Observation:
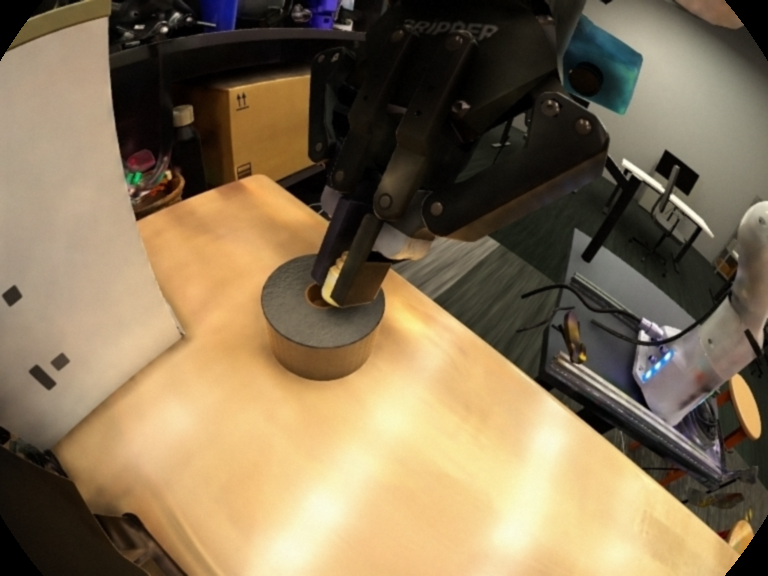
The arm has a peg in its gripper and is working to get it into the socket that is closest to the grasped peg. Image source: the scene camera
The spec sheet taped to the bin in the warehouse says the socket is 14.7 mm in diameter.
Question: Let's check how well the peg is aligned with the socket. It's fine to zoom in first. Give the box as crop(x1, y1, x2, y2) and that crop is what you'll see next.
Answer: crop(290, 260, 390, 360)
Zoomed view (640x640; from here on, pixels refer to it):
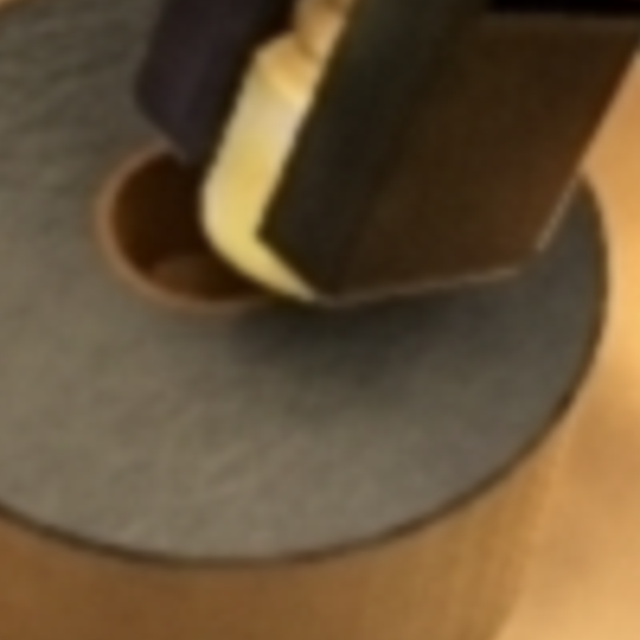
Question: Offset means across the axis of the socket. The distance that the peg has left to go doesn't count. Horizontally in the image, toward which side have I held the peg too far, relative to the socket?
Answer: The right.
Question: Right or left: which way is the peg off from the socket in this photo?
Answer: It's off to the right.
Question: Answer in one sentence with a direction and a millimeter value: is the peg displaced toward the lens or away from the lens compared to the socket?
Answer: It is displaced 6.0 mm toward the lens.
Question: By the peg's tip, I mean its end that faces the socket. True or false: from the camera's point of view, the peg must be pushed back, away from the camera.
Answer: True
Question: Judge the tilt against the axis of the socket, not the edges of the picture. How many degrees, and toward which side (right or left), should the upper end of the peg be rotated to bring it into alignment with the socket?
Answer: 14° to the left
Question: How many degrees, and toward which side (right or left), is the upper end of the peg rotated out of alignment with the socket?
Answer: 14° to the right
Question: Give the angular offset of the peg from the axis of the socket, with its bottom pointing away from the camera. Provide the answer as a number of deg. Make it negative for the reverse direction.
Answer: -18
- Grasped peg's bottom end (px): (294, 245)
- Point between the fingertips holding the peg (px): (323, 194)
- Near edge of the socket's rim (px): (206, 300)
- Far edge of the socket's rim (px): (222, 143)
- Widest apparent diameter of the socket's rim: 208 px
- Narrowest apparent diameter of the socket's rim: 156 px
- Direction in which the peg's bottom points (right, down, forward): [-0.39, 0.82, 0.41]
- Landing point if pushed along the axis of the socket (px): (288, 292)
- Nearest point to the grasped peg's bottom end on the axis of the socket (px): (217, 171)
